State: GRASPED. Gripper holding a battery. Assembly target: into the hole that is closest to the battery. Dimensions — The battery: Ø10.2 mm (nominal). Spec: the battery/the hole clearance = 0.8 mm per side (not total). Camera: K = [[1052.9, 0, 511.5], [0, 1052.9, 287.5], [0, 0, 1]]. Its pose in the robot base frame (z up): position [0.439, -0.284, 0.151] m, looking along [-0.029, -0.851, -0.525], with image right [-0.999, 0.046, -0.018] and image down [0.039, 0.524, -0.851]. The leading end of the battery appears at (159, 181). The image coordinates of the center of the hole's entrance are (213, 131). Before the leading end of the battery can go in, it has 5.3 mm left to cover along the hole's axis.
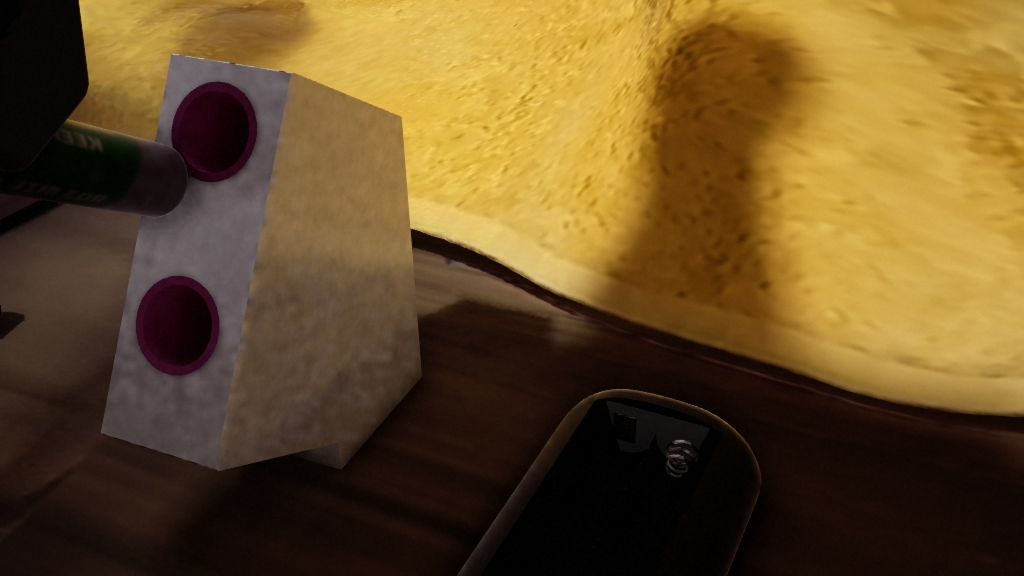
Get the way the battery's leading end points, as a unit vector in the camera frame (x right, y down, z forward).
[0.33, 0.04, 0.94]
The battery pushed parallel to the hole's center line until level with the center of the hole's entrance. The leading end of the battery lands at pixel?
(183, 185)
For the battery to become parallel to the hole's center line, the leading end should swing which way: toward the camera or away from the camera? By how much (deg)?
0.0°
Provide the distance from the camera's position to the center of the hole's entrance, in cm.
15.8 cm
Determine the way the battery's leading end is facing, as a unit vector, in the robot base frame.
[-0.35, -0.77, -0.53]
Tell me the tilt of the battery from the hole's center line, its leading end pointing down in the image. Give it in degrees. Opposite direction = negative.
0.9
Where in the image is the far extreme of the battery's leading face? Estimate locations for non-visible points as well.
(130, 174)
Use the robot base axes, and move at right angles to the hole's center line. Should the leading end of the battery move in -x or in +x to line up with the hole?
-x
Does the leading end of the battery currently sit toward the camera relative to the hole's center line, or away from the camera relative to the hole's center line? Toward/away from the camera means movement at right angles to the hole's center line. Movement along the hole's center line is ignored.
away
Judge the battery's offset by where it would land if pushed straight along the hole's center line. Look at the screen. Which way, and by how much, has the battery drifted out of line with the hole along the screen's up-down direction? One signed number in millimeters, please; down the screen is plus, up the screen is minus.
+8.5 mm
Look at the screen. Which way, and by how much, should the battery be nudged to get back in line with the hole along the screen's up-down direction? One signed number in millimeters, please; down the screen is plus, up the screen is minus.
-8.5 mm
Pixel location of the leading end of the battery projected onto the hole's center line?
(190, 125)
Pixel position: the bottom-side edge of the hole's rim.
(205, 172)
